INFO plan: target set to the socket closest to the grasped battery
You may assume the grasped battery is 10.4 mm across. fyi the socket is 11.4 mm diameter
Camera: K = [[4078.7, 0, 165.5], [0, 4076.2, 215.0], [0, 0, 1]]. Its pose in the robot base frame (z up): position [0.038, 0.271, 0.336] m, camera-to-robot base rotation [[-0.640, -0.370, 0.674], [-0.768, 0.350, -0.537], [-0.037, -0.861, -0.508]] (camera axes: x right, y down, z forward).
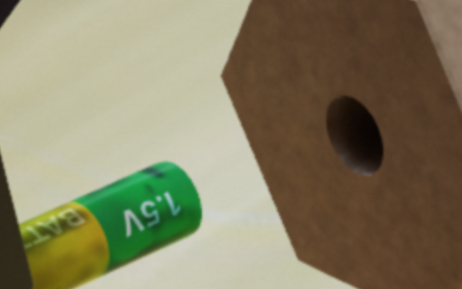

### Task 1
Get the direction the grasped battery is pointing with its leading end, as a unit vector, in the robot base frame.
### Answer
[0.02, -1.00, -0.02]
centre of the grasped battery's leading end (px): x=178, y=197
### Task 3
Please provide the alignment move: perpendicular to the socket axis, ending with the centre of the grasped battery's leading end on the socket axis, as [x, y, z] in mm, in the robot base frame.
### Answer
[0.1, 0.0, -2.9]
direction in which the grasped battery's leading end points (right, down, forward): [0.75, -0.34, 0.56]
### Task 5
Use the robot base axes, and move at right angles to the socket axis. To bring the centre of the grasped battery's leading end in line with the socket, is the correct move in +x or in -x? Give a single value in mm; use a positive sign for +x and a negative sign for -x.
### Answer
0.1
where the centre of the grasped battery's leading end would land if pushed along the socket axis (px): x=354, y=117
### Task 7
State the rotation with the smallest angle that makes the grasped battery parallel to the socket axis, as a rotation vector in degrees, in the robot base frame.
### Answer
[-1, 0, -1]
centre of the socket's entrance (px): x=354, y=135
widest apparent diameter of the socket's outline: 85 px
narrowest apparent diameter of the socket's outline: 49 px
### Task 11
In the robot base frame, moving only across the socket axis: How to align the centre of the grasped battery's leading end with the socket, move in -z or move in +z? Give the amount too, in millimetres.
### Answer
-z, 2.9 mm
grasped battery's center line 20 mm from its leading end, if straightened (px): x=57, y=252
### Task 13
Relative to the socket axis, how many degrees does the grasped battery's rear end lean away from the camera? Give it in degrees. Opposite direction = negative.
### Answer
-2
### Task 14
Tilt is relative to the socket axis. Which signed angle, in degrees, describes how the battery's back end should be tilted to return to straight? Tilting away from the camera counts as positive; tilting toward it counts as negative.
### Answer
+2°
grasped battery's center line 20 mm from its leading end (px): x=59, y=250
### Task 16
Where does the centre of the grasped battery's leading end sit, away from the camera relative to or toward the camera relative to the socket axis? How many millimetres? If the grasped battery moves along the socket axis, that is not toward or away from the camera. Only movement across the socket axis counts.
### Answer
toward, 1.8 mm
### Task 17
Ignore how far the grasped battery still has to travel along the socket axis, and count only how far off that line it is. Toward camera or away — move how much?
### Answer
1.8 mm away from the camera.
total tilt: 2°
